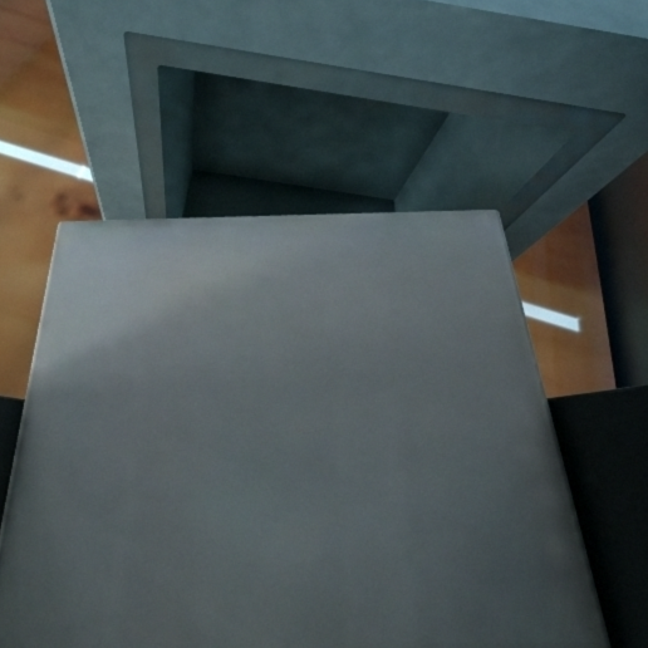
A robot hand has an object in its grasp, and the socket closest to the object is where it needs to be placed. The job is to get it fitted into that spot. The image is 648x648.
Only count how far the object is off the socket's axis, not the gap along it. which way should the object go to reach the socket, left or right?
right
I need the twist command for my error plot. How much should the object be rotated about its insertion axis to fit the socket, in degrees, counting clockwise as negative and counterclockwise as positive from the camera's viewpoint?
-9°
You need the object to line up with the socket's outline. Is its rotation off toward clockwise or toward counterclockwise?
It's off toward counterclockwise.
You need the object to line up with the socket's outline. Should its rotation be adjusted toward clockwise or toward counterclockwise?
It should be adjusted toward clockwise.
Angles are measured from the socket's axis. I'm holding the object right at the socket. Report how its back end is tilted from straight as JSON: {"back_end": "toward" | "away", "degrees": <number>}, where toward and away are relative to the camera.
{"back_end": "away", "degrees": 8}
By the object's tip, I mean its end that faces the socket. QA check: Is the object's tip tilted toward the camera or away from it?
The tip is tilted 8° toward the camera.
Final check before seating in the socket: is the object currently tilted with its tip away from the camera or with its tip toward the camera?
It is tilted with its tip 8° toward the camera.
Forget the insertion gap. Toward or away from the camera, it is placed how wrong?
Too far away from the camera
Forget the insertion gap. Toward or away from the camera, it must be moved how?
Toward the camera
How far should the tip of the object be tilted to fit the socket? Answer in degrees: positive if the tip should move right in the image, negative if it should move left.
+5°
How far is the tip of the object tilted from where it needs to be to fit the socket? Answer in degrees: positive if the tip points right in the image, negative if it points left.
-5°
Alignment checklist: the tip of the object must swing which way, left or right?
right
